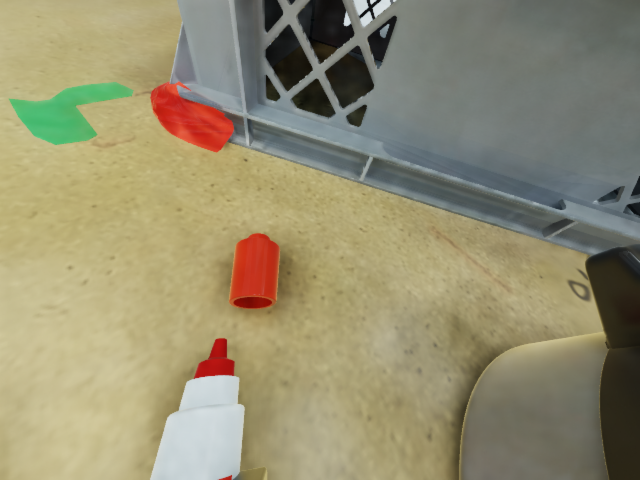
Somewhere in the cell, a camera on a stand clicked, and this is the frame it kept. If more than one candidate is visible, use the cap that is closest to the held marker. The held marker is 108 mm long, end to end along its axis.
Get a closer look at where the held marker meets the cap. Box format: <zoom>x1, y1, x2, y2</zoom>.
<zoom>110, 250, 340, 480</zoom>
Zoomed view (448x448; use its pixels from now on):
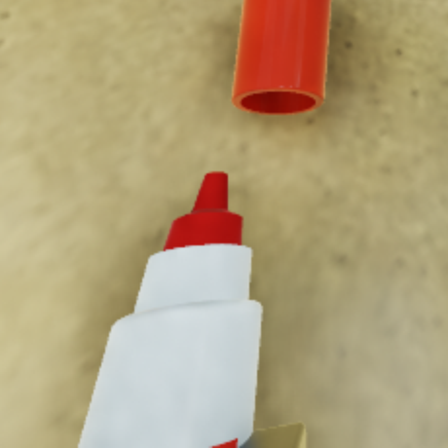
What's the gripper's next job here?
Swing the held marker's rear end 9° farther from the camera, pivoting on its leading end. Move the held marker 8.3 mm right and 6.2 mm farther from the camera. Then guide it straight in.
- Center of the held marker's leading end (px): (216, 175)
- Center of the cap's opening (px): (278, 103)
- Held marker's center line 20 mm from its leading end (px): (184, 357)
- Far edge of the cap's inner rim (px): (276, 113)
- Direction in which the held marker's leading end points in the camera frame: [-0.13, -0.74, 0.66]
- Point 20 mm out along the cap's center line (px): (266, 229)
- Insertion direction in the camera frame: [-0.08, -0.83, 0.55]
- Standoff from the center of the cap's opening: 12.8 mm
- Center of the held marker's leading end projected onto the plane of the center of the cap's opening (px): (230, 90)
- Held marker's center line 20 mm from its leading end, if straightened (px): (186, 355)
